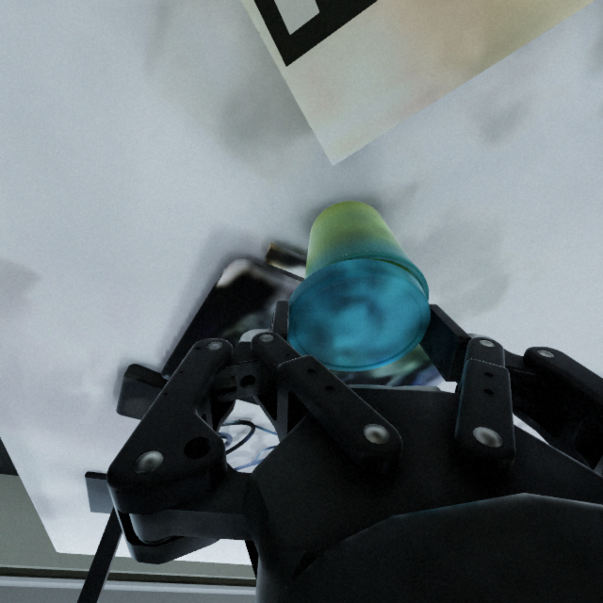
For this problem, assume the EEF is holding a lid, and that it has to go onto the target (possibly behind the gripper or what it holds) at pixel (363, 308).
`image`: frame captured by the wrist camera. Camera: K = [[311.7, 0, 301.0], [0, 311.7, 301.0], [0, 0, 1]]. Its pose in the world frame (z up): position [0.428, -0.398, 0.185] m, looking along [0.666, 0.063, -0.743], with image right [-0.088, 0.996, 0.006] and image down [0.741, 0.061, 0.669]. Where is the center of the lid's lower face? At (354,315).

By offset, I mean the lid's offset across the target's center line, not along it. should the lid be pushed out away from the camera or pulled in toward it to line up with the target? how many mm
pulled in toward the camera, 3.1 mm
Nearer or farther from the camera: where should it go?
nearer
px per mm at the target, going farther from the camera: 1.4
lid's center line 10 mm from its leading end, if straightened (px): (357,329)
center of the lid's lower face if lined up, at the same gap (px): (364,309)
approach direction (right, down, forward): [-0.01, -0.67, 0.74]
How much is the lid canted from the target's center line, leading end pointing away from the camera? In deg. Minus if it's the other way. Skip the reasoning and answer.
1
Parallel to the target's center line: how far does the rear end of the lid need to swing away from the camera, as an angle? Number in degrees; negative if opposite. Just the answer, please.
1
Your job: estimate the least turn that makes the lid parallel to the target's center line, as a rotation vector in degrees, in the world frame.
[-1, 0, 0]
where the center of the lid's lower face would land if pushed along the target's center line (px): (354,314)
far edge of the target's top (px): (371,347)
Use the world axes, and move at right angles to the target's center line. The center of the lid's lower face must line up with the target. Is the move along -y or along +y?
+y
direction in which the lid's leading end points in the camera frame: [0.01, -0.66, 0.75]
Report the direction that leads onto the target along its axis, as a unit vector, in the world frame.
[0.00, 0.00, -1.00]
